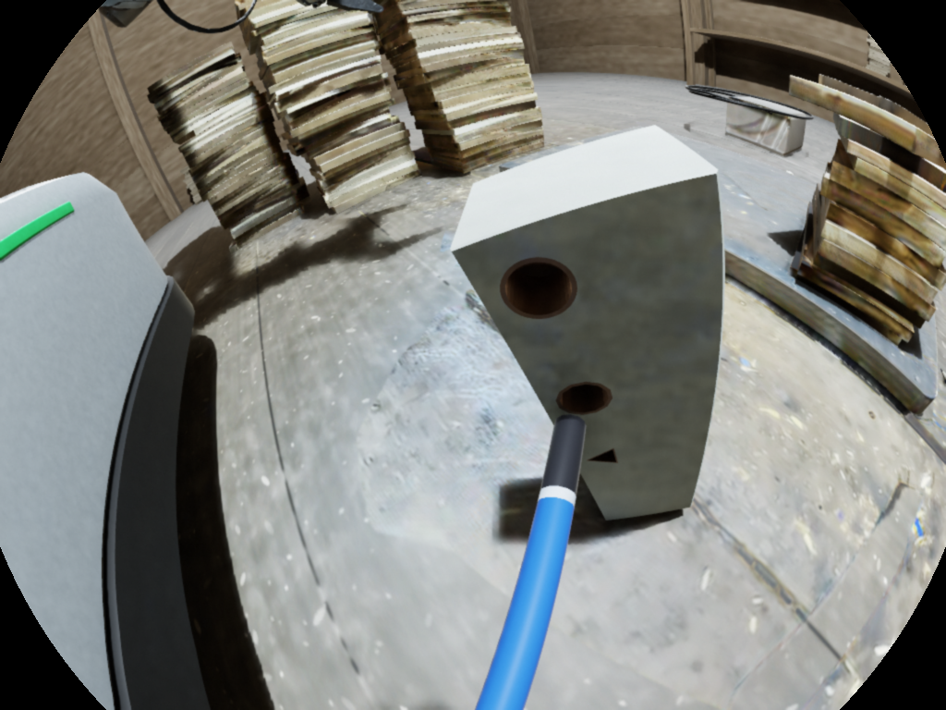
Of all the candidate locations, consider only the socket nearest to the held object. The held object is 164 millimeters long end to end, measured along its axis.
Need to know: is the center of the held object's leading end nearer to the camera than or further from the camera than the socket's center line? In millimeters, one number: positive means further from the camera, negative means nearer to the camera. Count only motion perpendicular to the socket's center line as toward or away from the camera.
+5.2
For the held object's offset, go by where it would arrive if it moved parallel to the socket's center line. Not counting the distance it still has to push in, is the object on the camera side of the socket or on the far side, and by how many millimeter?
On the far side, 5.2 mm.
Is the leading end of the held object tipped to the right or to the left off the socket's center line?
Right
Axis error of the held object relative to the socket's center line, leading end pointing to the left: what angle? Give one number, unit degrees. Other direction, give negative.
-8
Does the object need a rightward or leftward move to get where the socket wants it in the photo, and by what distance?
Rightward, 3.4 mm
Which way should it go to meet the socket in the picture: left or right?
Right
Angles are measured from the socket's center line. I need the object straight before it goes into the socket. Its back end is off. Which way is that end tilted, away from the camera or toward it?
Toward the camera.
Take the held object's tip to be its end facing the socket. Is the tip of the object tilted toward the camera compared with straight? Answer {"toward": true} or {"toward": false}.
{"toward": false}
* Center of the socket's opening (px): (584, 399)
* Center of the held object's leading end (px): (570, 419)
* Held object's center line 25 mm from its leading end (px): (553, 516)
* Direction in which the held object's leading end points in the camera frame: [0.30, -0.65, 0.70]
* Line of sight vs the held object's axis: 51°
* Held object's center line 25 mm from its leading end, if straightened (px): (572, 522)
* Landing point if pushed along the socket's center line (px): (570, 412)
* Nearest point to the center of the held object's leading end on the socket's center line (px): (584, 406)
